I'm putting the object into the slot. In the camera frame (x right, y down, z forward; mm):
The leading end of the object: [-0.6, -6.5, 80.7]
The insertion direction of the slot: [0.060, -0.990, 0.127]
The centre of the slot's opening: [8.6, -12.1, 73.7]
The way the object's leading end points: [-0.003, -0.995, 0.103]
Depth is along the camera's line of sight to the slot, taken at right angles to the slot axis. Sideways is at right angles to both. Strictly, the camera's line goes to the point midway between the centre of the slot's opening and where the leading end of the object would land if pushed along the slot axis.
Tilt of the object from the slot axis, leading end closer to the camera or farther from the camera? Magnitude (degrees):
closer, 1.6°
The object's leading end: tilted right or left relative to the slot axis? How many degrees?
left, 3.6°
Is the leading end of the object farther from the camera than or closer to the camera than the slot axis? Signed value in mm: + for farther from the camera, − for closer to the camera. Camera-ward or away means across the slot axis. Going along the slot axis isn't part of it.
7.2
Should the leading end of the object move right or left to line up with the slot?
right
